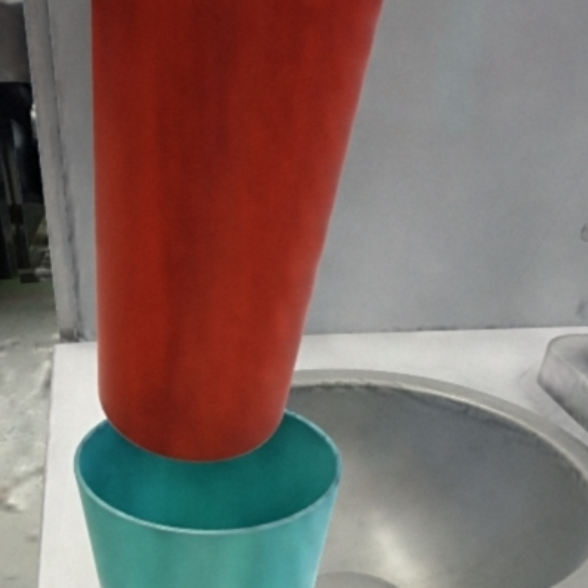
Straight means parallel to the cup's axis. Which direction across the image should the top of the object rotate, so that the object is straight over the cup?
Left
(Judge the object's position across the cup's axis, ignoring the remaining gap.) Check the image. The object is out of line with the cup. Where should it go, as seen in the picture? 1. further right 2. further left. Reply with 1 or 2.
1
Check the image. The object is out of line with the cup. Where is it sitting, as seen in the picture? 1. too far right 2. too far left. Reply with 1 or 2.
2
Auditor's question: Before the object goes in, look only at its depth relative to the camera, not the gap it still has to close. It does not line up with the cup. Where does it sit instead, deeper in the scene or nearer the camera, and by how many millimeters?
Deeper in the scene, 7.9 mm
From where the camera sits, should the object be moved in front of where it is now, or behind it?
in front
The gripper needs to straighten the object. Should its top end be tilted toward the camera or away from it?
away
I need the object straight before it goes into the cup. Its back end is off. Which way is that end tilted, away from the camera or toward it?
Toward the camera.
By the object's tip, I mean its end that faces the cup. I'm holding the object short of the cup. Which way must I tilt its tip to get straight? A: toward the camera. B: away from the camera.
A
